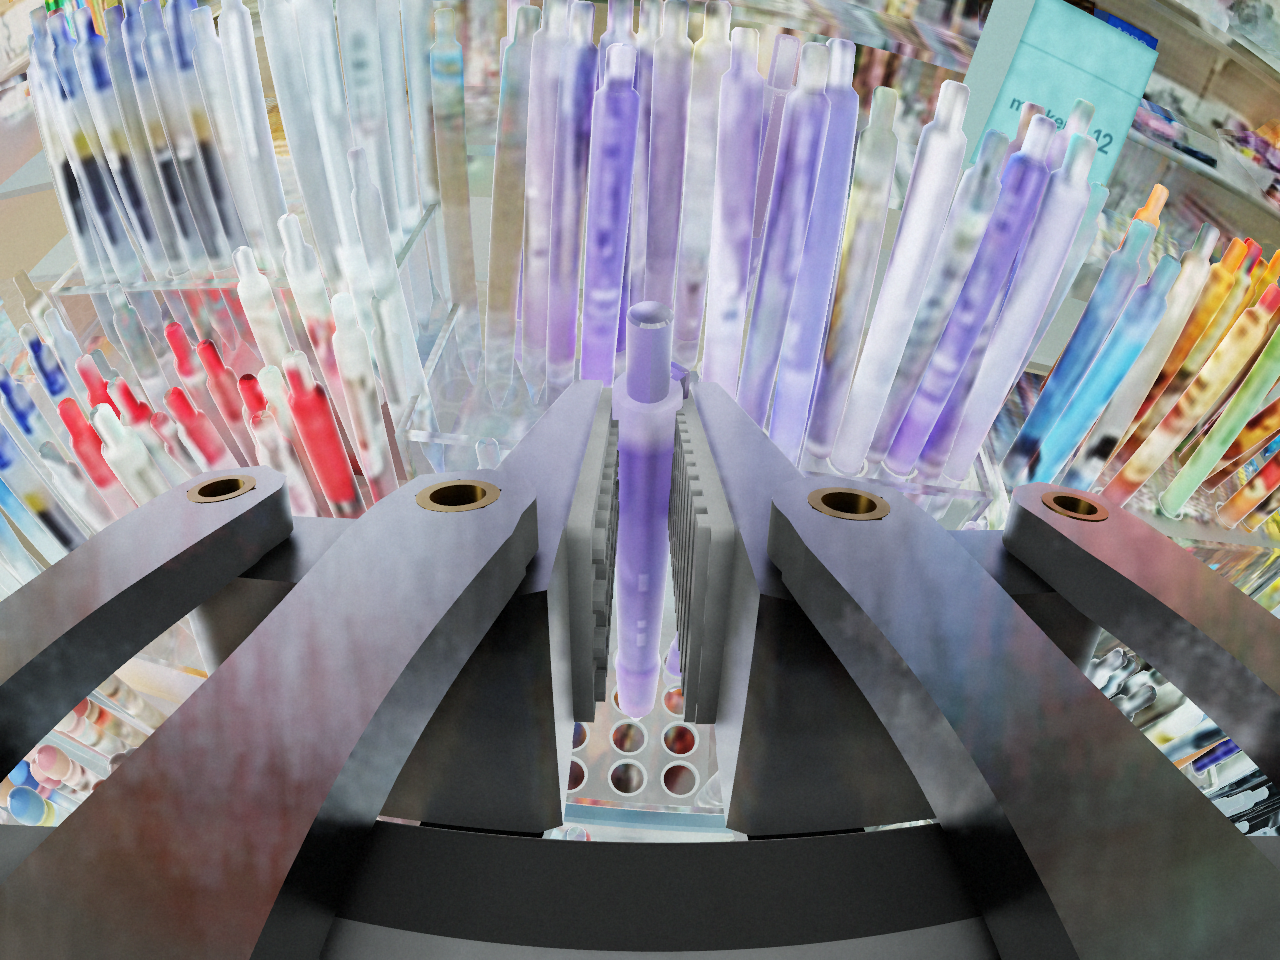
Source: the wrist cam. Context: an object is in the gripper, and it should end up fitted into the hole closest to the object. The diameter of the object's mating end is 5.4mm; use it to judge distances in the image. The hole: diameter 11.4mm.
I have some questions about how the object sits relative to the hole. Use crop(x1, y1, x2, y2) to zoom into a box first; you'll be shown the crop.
crop(580, 660, 720, 800)
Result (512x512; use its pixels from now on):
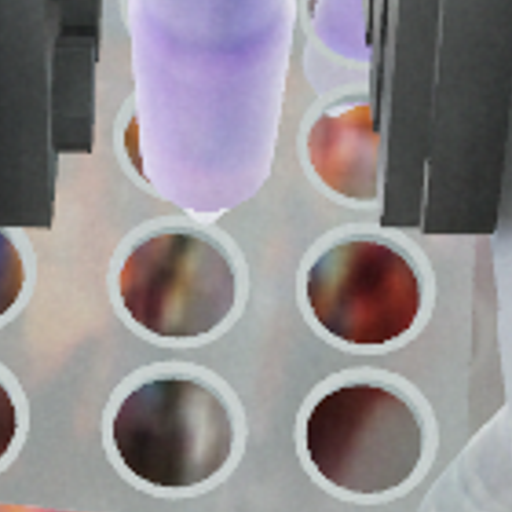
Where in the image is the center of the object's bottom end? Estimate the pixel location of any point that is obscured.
(204,217)
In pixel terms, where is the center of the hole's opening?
(178,281)
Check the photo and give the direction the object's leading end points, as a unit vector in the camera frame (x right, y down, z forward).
[-0.02, 0.65, 0.76]
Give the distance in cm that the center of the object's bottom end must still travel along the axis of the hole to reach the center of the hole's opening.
3.24 cm
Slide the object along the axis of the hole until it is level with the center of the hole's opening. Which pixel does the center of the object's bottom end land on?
(178,312)
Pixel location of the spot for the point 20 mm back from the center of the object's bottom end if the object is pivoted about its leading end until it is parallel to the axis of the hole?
(225,142)
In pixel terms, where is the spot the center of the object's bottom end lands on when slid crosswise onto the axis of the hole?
(204,181)
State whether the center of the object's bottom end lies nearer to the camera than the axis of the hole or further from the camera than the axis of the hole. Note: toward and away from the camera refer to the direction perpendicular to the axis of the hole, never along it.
nearer
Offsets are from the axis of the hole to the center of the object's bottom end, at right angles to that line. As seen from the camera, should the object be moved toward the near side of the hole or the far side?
far
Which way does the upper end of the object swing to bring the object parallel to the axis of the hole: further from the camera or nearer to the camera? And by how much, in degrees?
1 deg nearer
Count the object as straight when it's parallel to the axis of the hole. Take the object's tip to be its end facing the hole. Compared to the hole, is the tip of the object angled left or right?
Right.
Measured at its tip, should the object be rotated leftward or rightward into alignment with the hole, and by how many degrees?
Leftward, 4°
